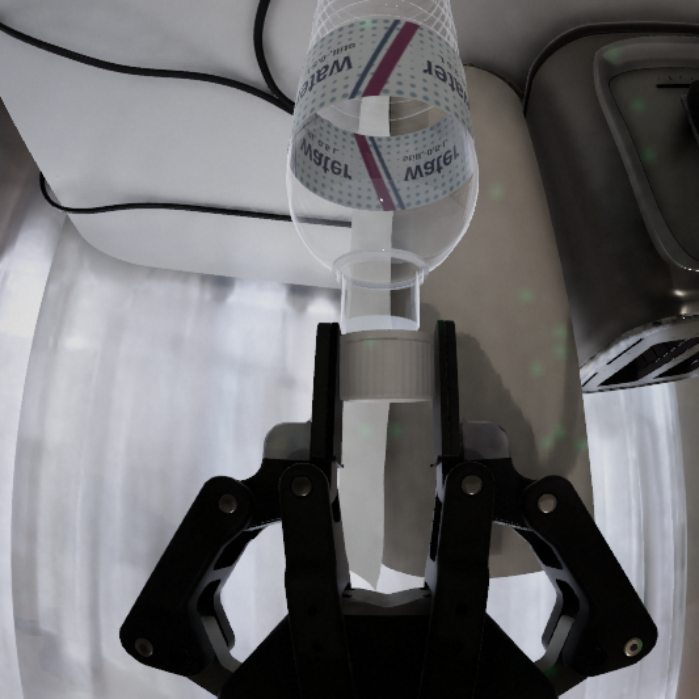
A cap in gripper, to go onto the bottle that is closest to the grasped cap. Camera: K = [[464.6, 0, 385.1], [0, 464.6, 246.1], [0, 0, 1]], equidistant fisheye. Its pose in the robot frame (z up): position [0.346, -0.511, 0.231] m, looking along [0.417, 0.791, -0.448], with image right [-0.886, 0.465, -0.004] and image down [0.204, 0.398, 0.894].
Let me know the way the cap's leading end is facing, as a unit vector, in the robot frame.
[-0.03, -0.09, -1.00]

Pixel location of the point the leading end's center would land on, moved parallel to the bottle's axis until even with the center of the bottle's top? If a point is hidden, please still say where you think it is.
(386, 332)

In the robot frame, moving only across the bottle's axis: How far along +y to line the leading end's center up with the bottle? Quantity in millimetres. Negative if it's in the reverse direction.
-5

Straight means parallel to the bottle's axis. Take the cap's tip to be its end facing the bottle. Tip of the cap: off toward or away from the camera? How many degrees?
Toward, 5°

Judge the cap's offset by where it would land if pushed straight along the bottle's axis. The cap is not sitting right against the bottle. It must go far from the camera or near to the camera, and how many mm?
Near to the camera, by 5 mm.

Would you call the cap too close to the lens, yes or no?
No

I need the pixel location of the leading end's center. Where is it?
(386, 338)

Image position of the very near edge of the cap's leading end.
(386, 329)

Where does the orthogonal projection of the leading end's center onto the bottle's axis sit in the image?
(379, 333)

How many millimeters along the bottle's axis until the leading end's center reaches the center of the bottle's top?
2 mm

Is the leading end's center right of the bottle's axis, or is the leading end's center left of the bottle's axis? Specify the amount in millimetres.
right, 2 mm

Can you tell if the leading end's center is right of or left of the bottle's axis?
right

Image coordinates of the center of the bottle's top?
(379, 327)

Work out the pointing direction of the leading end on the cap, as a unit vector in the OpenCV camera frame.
[-0.01, -0.93, 0.37]

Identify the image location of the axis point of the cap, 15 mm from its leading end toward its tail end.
(387, 390)
